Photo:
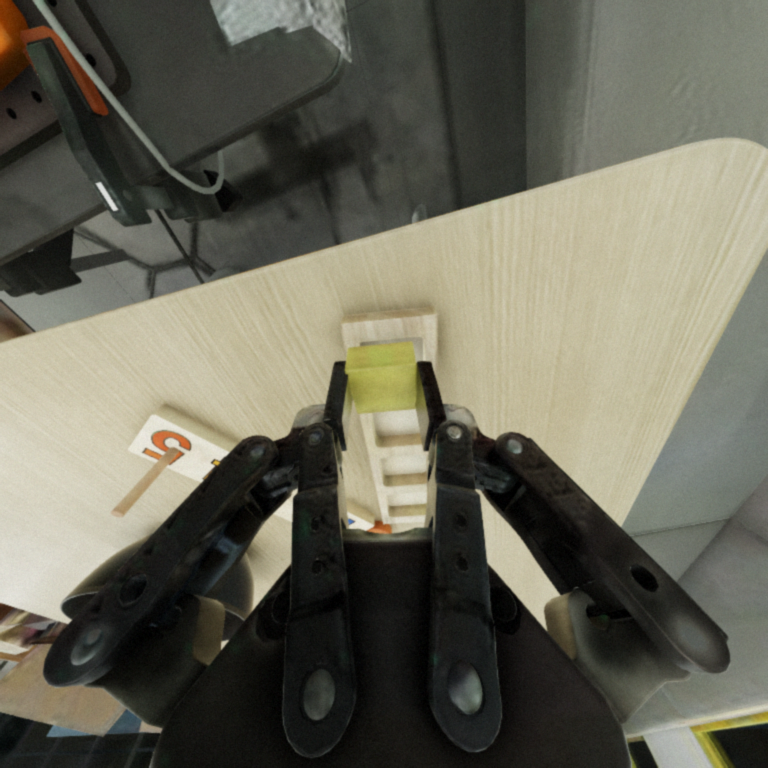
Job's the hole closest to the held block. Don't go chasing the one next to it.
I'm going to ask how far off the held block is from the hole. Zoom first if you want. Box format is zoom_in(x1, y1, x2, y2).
zoom_in(270, 220, 450, 400)
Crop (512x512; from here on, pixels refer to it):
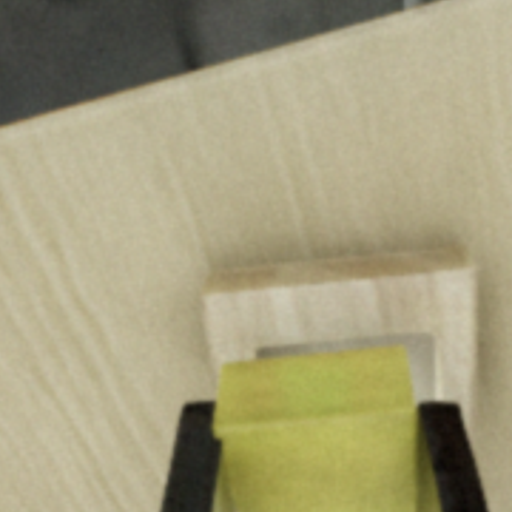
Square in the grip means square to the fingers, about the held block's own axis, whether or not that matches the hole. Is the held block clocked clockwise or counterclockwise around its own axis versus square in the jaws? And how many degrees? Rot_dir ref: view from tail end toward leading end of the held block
7° counterclockwise
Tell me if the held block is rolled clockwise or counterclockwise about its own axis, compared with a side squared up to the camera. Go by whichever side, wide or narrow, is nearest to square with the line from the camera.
counterclockwise
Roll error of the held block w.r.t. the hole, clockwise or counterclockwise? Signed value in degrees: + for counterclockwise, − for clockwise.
+1
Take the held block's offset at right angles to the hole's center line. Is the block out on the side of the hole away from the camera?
No
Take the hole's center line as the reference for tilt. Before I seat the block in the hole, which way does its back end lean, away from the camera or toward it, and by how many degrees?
Away from the camera, by 10 degrees.
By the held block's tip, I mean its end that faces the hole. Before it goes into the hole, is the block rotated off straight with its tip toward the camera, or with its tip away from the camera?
It's rotated with its tip toward the camera.
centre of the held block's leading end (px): (322, 419)
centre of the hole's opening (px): (350, 421)
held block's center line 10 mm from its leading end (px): (323, 458)
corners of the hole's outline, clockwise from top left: (245, 349), (442, 330), (444, 485), (271, 500)
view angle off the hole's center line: 31°
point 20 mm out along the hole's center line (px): (355, 475)
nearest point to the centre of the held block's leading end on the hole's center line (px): (355, 480)
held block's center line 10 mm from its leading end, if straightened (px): (323, 450)
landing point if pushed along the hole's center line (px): (321, 364)
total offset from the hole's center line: 15.1 mm
